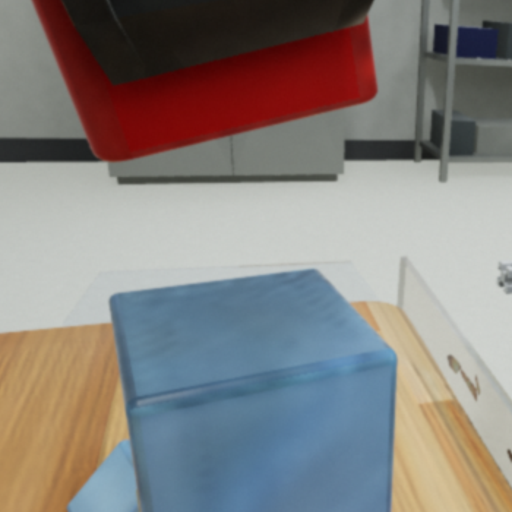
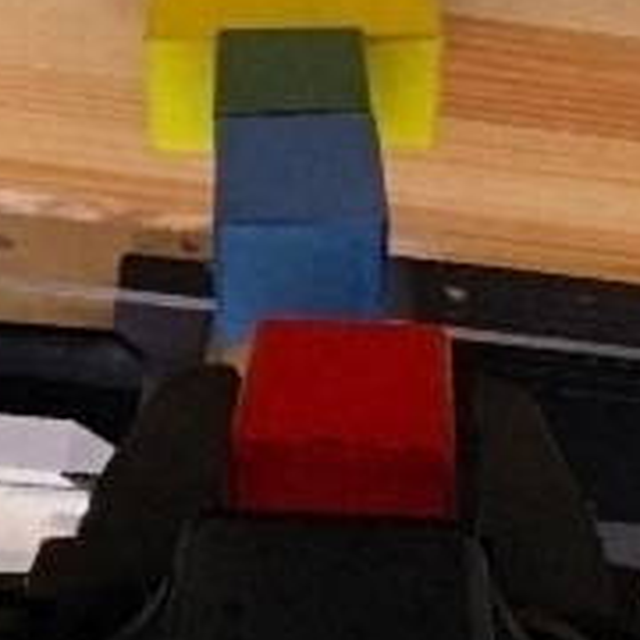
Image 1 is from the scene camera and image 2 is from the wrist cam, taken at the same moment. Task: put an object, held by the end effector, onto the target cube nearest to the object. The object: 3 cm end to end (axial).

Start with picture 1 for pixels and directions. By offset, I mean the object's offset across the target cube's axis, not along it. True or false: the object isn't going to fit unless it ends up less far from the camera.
True
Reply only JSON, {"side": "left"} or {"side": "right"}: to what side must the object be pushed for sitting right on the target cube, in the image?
{"side": "right"}
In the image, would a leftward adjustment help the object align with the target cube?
No
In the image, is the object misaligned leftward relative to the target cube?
Yes
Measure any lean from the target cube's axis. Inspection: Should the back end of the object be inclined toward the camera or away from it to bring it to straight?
The back end should be inclined 8° away from the camera.
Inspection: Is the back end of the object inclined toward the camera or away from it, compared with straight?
The back end is inclined 8° toward the camera.
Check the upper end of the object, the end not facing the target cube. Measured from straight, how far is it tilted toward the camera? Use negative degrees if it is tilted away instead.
8°
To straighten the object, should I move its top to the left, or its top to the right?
Top to the right
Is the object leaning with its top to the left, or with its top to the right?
Top to the left
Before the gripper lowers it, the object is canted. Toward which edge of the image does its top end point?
Left
